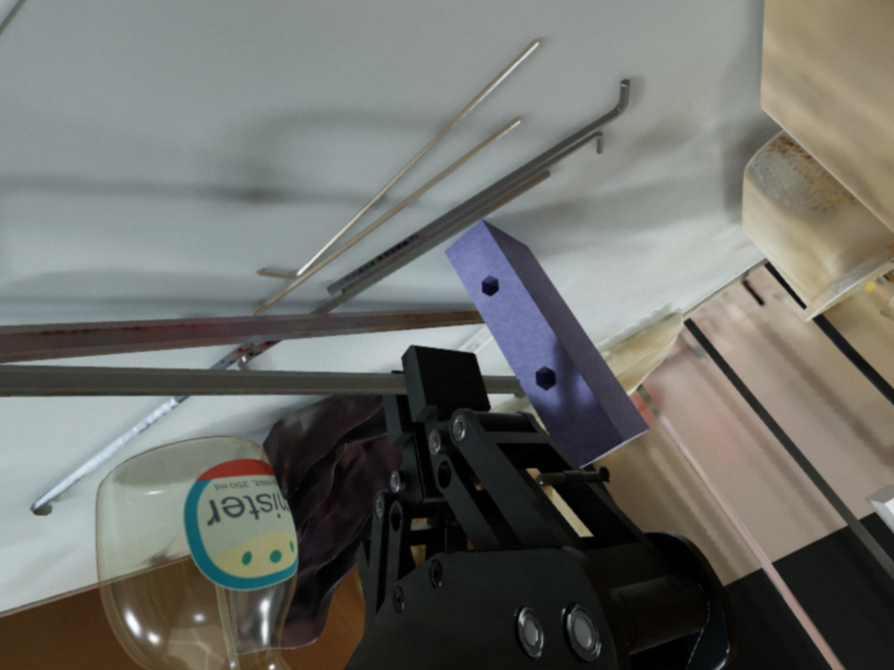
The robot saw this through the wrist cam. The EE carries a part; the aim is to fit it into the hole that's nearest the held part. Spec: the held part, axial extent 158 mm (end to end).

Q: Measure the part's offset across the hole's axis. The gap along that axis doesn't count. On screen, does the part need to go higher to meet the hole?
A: Yes
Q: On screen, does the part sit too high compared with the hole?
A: No
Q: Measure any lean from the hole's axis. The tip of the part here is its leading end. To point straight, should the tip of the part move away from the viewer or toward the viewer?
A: away
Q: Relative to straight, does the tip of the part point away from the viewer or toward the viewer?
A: toward
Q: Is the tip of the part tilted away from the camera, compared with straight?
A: No
